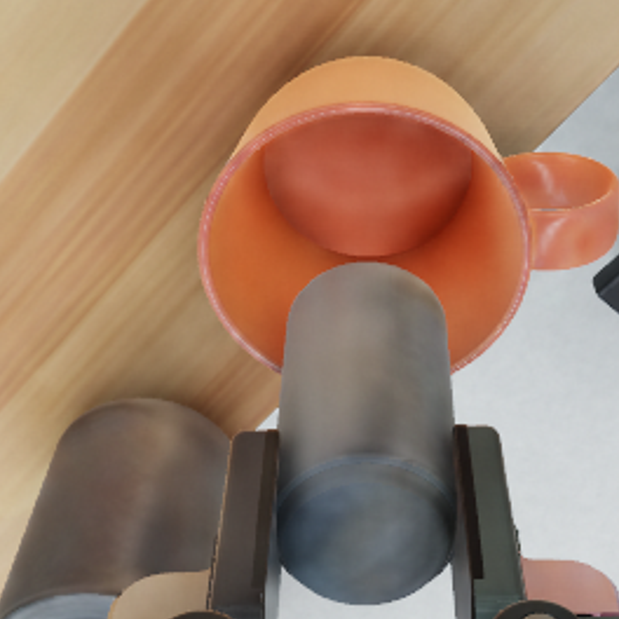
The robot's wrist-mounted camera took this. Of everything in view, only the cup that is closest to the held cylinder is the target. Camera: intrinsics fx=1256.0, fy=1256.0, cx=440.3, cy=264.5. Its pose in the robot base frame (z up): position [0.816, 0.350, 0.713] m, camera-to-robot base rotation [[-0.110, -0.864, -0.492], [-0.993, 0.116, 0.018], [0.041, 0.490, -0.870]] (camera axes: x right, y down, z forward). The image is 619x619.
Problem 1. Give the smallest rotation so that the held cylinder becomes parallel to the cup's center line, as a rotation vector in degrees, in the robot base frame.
[0, 1, 0]
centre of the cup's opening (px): (366, 259)
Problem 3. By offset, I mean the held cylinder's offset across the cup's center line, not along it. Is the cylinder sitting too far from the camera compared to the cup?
Yes
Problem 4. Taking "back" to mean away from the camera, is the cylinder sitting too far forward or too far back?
too far back
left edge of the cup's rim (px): (207, 256)
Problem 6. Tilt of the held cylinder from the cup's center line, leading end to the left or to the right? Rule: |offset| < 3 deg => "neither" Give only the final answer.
neither
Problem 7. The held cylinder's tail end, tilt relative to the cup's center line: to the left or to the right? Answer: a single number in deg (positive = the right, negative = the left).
0.4
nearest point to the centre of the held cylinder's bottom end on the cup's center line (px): (366, 267)
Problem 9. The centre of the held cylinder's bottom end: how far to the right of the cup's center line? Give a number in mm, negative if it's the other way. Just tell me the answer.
0.4
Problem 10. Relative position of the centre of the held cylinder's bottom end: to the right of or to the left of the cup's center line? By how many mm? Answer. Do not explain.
0.4 mm right
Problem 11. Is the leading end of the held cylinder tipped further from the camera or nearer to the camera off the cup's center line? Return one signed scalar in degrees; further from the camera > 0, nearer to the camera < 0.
-1.1
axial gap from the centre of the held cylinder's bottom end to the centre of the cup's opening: 2.9 mm
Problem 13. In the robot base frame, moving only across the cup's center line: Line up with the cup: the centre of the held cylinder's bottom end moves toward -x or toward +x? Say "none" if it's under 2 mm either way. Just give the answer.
+x
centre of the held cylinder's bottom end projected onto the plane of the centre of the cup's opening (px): (367, 319)
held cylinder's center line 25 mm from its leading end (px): (366, 414)
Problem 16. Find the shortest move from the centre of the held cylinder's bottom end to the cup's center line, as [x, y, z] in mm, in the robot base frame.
[12.3, -1.6, 0.0]
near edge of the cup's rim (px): (369, 113)
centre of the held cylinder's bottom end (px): (367, 328)
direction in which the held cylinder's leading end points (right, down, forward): [-0.05, -0.51, 0.86]
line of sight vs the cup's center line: 29.1 deg
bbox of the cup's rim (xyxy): [209, 114, 521, 387]
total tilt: 1.2 deg
